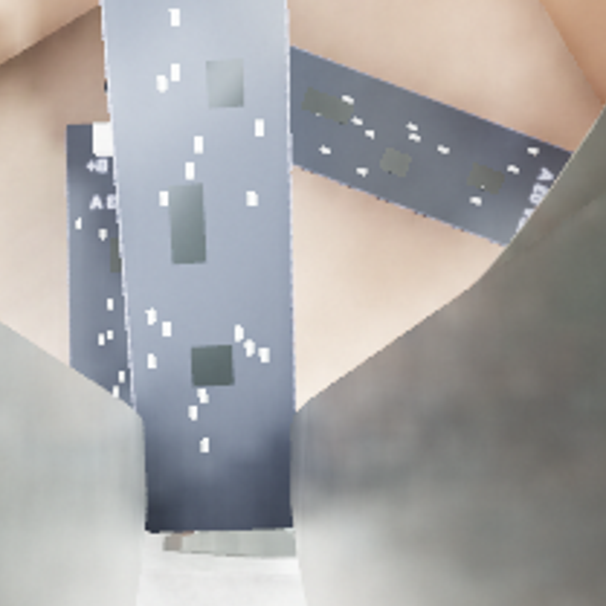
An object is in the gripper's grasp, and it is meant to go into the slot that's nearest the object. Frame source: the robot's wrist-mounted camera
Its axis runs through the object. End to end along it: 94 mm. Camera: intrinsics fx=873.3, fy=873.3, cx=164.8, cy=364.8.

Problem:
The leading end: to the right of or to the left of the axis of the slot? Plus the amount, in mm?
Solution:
Left, 7.0 mm
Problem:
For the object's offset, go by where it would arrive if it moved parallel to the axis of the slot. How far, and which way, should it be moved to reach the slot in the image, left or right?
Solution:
7.0 mm right
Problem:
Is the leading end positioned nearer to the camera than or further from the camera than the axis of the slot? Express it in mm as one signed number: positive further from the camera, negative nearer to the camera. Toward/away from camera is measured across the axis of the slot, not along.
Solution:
-2.0
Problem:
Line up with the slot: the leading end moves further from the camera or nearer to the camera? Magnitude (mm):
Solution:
Further, 2.0 mm
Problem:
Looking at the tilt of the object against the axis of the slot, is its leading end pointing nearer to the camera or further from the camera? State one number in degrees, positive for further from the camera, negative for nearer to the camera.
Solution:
-2
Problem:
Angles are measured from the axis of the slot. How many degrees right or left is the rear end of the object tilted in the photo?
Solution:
4° left.
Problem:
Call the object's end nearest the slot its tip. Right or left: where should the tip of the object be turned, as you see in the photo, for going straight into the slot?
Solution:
left
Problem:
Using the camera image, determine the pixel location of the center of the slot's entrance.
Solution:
x=275, y=543
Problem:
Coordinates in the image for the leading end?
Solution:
x=220, y=529
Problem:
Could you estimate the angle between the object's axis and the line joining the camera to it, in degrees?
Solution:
63 degrees
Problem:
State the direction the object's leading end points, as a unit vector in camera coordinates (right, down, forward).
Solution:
[0.06, 0.96, 0.29]
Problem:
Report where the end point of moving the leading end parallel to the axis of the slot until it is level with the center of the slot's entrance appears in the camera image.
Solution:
x=220, y=547
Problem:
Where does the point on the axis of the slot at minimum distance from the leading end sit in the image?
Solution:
x=276, y=524
